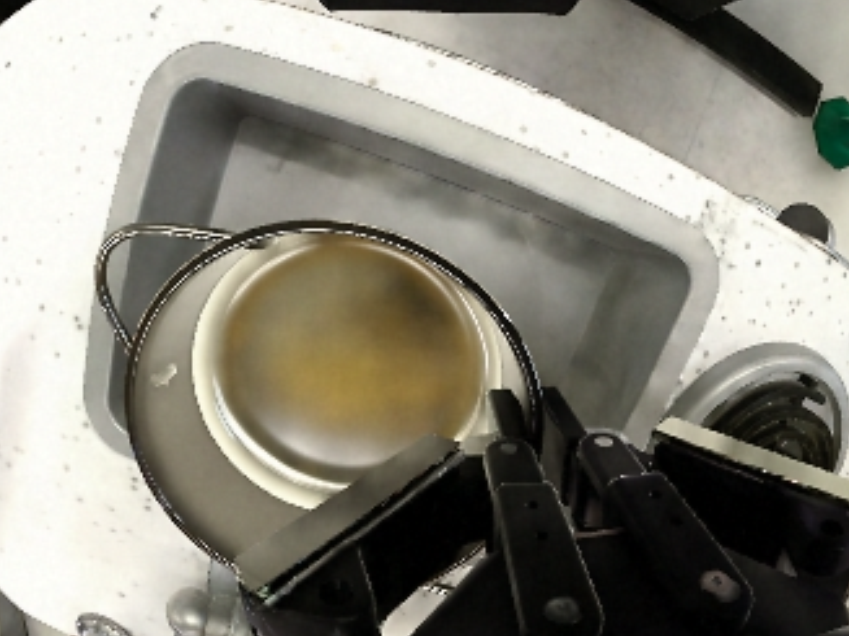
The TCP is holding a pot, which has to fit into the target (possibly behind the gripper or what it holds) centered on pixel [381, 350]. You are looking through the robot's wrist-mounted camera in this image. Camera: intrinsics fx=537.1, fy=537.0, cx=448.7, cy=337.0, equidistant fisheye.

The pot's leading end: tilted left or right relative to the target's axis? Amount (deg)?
0°
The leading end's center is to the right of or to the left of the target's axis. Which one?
left
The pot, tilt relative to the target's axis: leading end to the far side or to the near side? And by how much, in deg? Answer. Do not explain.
0°
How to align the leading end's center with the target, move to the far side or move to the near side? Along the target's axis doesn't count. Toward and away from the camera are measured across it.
near side
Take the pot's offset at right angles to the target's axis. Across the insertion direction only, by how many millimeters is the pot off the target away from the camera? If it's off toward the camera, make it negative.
+10 mm
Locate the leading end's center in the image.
(347, 370)
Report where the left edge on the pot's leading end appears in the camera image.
(223, 340)
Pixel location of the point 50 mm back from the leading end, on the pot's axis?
(329, 429)
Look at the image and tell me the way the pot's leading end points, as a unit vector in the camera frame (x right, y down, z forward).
[-0.06, -0.31, 0.95]
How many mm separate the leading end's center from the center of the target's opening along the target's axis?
Unclear at this size: about 0 to 21 mm. A closer look would help.
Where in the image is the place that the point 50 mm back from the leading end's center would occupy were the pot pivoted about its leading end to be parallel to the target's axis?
(330, 429)
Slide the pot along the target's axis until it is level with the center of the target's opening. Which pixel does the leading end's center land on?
(348, 367)
